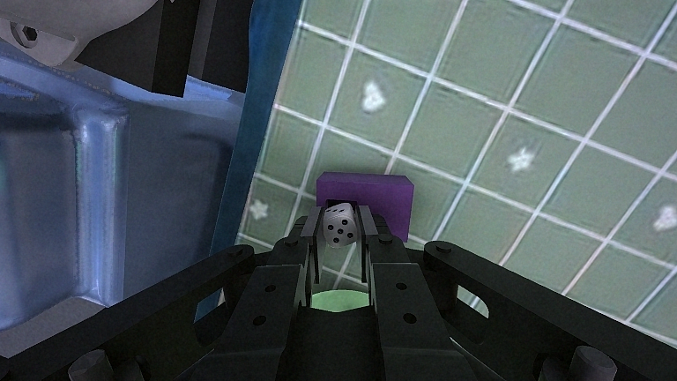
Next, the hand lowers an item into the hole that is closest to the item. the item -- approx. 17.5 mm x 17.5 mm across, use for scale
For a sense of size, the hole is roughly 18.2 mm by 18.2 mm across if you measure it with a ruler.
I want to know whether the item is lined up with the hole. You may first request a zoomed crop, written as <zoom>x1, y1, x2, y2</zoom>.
<zoom>280, 160, 380, 260</zoom>
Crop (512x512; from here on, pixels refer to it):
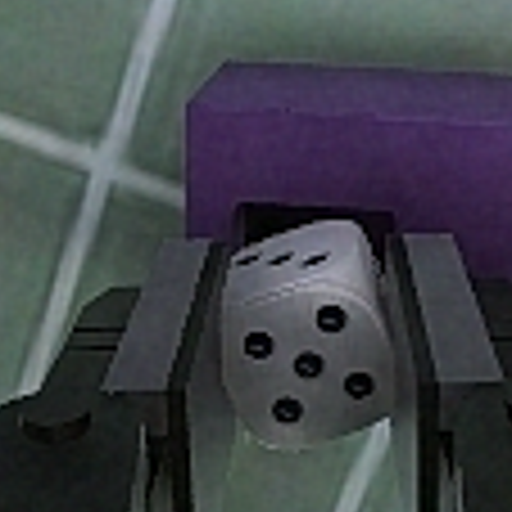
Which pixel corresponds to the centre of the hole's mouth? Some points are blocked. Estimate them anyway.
[311, 282]
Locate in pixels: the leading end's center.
[309, 299]
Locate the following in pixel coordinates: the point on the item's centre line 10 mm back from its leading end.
[309, 335]
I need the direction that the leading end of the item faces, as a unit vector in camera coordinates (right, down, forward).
[0.01, -0.26, 0.96]
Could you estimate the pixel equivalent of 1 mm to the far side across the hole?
8.2
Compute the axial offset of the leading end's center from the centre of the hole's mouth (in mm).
1.2
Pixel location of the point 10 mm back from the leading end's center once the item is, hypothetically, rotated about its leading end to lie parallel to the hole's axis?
[301, 335]
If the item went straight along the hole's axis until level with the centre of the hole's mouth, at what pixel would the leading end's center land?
[310, 295]
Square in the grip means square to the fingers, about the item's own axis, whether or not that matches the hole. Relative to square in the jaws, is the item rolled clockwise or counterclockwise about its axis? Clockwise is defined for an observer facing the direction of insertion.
Counterclockwise
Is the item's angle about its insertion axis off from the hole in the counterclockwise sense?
Yes.
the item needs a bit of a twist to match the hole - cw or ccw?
cw
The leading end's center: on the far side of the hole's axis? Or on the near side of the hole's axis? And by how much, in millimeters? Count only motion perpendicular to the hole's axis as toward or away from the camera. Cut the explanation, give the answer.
1.5 mm to the far side
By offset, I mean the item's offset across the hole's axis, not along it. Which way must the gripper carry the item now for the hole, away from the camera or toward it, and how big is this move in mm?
Toward the camera, 1.5 mm.
